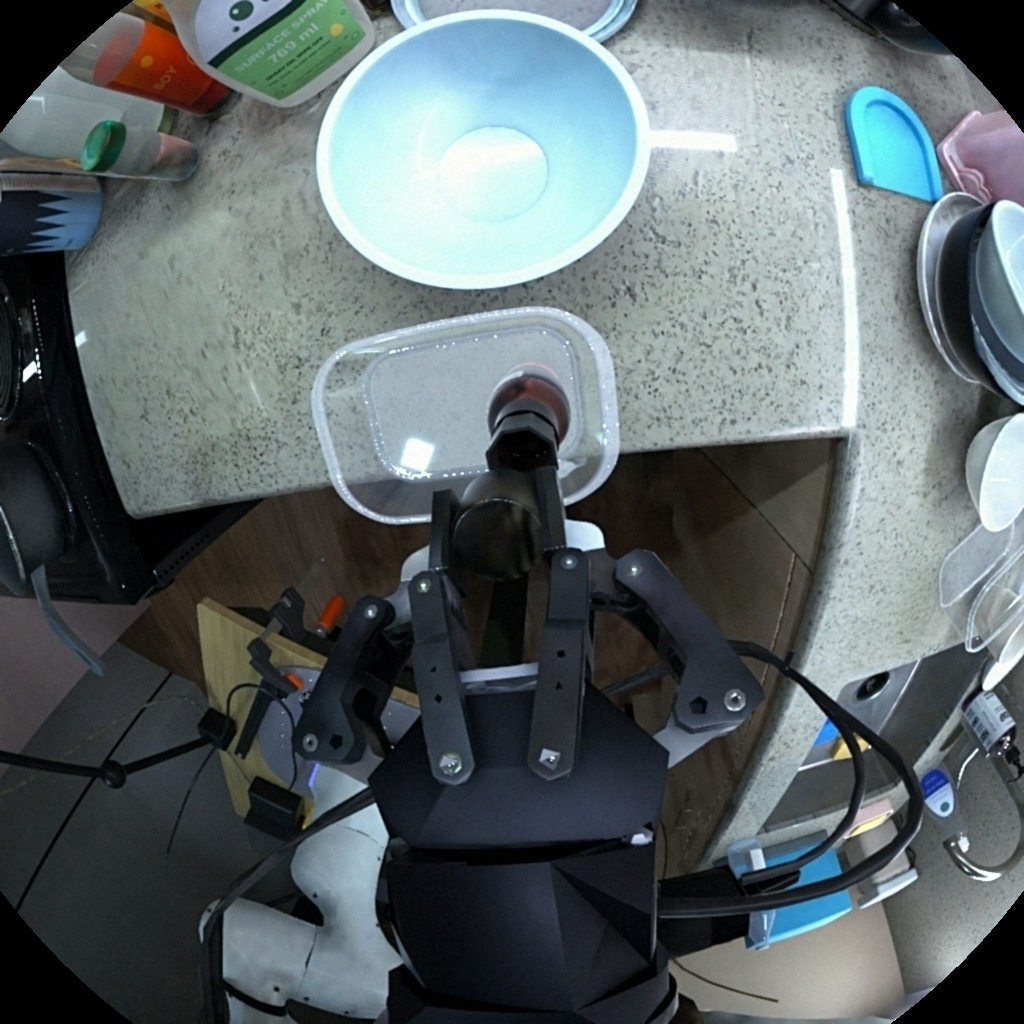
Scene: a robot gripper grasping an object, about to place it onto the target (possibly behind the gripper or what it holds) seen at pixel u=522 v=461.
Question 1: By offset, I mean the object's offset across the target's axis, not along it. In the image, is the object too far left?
Yes
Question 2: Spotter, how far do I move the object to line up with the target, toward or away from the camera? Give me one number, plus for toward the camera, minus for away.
+19.1 mm
